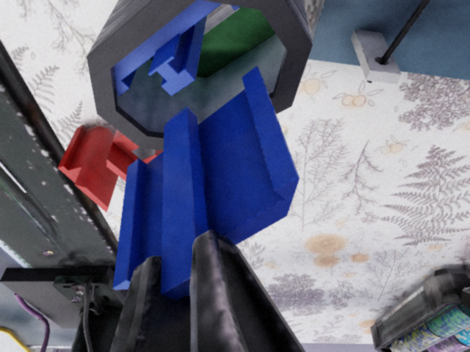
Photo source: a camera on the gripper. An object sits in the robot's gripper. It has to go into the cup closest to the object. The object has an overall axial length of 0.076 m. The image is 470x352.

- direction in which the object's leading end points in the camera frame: [-0.13, -0.70, 0.70]
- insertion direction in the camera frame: [0.03, -0.76, 0.65]
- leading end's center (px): (191, 125)
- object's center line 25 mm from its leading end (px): (194, 165)
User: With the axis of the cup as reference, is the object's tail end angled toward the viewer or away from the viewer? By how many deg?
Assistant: 6° toward
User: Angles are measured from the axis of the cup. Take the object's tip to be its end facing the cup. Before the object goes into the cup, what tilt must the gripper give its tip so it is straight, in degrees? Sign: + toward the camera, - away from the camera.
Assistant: +6°
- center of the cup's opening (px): (194, 83)
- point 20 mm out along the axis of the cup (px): (188, 113)
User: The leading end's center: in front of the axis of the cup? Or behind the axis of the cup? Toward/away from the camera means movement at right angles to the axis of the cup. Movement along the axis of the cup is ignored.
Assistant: behind
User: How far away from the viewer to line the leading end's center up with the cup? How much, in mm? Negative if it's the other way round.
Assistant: -11
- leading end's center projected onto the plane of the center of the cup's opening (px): (194, 105)
